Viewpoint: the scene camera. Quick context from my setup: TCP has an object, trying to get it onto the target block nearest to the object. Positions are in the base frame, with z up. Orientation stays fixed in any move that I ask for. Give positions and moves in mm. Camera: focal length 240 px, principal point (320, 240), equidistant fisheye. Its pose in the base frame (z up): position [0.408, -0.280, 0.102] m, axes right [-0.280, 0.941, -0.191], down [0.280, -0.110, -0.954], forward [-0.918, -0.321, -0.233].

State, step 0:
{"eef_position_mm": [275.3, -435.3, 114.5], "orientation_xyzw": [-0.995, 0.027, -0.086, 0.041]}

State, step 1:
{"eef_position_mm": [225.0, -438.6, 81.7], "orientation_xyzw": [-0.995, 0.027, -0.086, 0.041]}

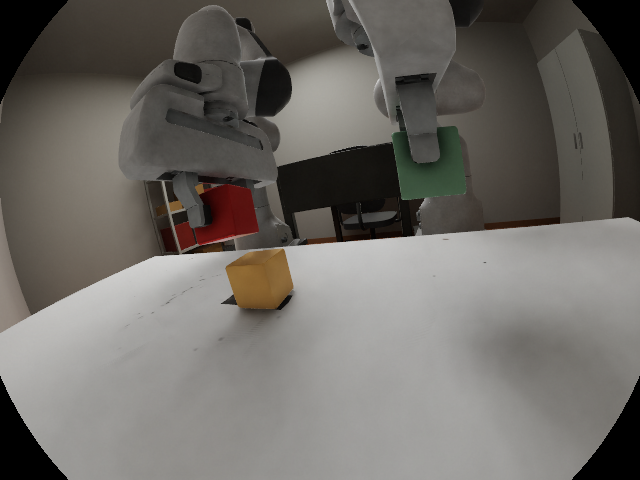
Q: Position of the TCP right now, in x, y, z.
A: [225.0, -438.6, 81.7]

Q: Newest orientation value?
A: [-0.995, 0.027, -0.086, 0.041]
